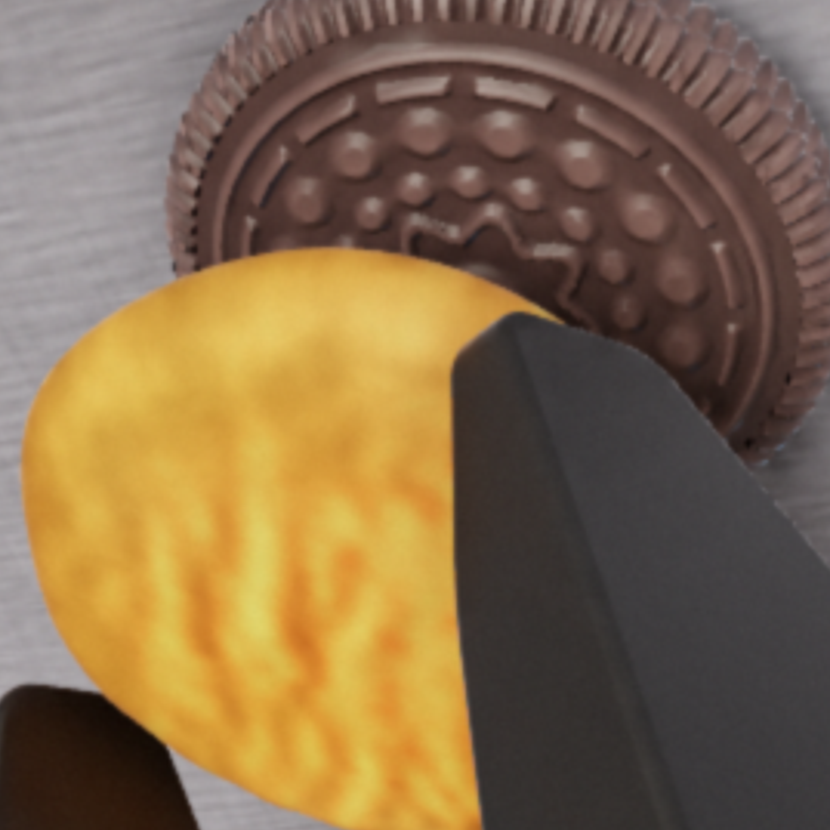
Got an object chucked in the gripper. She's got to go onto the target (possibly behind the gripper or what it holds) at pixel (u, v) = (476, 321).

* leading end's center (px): (397,540)
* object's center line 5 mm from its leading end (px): (373,601)
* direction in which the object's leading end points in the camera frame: [0.26, -0.62, 0.74]
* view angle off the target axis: 40.2°
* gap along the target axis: 15.1 mm
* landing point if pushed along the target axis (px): (455,378)
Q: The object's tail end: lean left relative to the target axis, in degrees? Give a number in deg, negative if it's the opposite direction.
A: 1.3
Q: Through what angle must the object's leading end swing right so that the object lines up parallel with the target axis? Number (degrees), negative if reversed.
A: -1.3
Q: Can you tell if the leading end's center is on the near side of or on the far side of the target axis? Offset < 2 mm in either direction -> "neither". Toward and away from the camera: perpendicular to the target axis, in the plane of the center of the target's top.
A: far side
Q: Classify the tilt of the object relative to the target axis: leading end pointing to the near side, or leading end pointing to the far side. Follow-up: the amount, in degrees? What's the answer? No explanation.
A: near side, 0.5°
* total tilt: 1.4°
